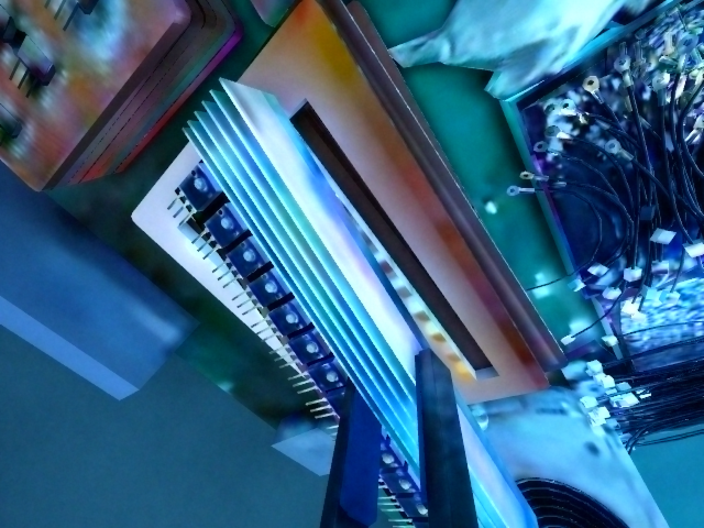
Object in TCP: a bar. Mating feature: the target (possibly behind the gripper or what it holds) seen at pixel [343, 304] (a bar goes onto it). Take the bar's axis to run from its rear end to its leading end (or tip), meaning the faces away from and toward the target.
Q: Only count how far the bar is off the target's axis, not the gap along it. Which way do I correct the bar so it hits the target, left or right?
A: left
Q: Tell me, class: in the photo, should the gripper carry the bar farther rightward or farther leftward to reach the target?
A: It should carry it farther leftward.
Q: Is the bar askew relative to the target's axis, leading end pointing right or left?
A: Right
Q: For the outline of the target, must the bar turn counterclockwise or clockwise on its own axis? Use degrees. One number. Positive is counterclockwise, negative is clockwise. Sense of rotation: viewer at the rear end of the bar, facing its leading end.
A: 0
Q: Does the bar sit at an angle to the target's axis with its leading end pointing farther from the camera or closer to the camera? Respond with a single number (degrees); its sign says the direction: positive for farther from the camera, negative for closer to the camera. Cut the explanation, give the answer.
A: +9
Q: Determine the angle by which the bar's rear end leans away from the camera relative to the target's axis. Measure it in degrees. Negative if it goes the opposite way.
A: -9
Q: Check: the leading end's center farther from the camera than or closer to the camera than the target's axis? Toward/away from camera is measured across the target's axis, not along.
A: Closer
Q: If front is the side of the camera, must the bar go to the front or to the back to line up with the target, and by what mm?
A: To the back, 18.7 mm.
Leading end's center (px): [359, 349]
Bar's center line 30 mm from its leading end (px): [340, 387]
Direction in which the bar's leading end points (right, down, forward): [0.34, -0.34, 0.88]
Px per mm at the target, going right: 1.3
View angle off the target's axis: 43°
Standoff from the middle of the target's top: 53.4 mm
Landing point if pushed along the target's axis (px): [372, 293]
